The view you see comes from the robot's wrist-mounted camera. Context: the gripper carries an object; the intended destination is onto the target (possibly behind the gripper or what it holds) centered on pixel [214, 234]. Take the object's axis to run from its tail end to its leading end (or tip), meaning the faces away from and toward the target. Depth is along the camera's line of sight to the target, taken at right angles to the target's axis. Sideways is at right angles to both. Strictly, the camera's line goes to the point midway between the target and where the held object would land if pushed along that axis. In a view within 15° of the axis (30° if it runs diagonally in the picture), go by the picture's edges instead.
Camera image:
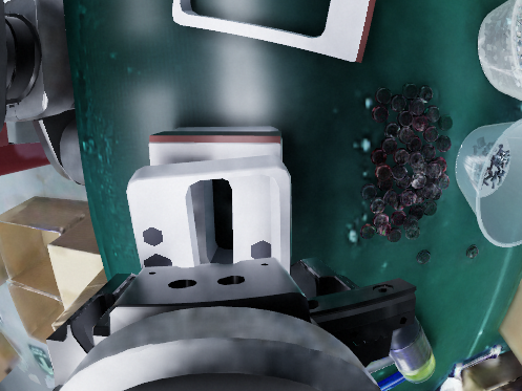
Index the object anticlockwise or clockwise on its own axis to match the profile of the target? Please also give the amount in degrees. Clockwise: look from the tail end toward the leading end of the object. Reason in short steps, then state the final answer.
Across its leading end, its midline runs from (150, 262) to (283, 251)
Matched to the target, that would run from (150, 260) to (283, 254)
So it's rolled about 3° anticlockwise
Answer: 3° clockwise

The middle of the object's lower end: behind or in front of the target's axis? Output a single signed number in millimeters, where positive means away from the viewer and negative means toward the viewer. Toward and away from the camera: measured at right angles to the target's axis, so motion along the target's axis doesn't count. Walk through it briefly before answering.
Leading end at (216, 258), target at (214, 234)
Gap along the axis ≈ 12.5 mm
Pushed straight on, it lands at (221, 246)
Its miss has a component of 8.7 px away from the viewer
Scale that way ≈ 1.62 px/mm
Offset = 8.7 / 1.62 = 5.4 mm
Answer: 5.4

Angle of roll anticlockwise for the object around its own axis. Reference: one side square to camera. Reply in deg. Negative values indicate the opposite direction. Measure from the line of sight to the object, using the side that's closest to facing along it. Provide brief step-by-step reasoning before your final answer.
Across its leading end, its midline runs from (150, 262) to (283, 251)
Square to the camera, that would run from (150, 260) to (283, 254)
So it's rolled about 3° anticlockwise
Answer: 3
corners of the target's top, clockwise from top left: (147, 138), (282, 138), (274, 312), (164, 300)
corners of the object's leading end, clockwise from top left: (132, 167), (282, 153), (281, 321), (166, 331)
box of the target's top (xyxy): [147, 138, 282, 312]
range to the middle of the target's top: 16.9 cm
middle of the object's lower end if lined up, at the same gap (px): (209, 245)
